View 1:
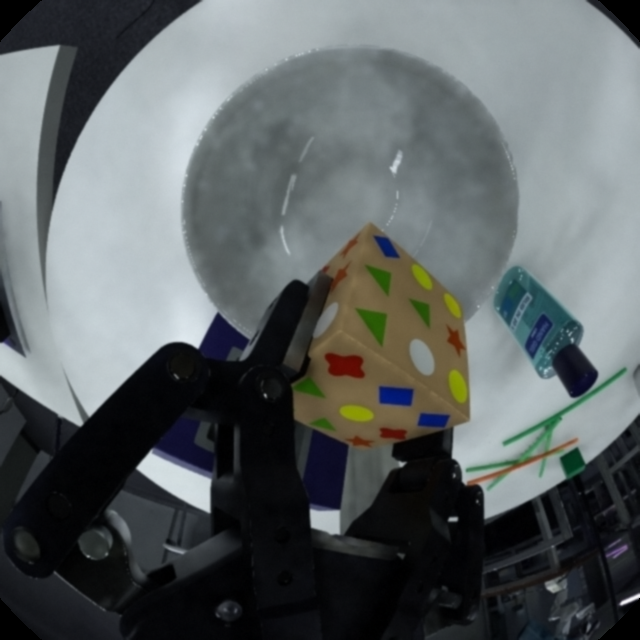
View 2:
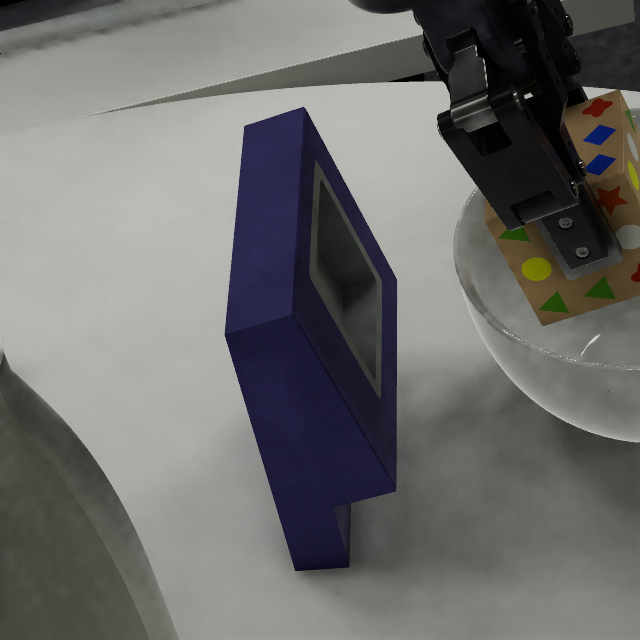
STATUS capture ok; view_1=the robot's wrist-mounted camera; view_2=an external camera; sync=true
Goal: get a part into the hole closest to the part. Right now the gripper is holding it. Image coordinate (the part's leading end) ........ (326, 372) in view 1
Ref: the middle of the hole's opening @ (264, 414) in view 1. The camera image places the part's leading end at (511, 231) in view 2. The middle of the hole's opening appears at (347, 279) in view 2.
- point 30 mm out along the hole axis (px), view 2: (420, 257)
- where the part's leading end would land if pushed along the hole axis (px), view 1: (265, 414)
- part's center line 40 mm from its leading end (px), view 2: (612, 197)

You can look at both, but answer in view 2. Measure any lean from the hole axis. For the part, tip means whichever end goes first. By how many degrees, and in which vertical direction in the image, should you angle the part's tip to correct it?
2.3° up

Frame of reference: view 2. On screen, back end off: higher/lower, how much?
Higher, 2.3°
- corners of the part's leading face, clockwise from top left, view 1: (293, 298), (378, 354), (362, 451), (249, 397)

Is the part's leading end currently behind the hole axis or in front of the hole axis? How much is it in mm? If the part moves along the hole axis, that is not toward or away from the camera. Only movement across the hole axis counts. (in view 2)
in front, 0.4 mm
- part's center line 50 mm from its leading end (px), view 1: (411, 317)
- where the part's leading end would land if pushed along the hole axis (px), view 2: (347, 280)
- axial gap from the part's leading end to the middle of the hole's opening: 66.2 mm

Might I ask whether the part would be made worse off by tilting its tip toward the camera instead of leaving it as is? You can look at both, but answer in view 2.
No

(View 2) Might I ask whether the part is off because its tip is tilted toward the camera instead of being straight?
No
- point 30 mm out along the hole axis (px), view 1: (287, 398)
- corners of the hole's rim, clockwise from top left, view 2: (320, 176), (376, 280), (375, 382), (315, 277)

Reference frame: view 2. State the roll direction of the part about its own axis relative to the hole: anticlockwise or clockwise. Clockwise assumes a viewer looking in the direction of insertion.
clockwise

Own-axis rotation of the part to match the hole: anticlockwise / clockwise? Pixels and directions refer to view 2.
anticlockwise
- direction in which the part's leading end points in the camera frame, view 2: [-0.89, 0.30, 0.33]

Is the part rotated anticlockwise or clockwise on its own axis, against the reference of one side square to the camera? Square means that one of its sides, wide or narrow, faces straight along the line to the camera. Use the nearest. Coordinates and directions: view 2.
anticlockwise
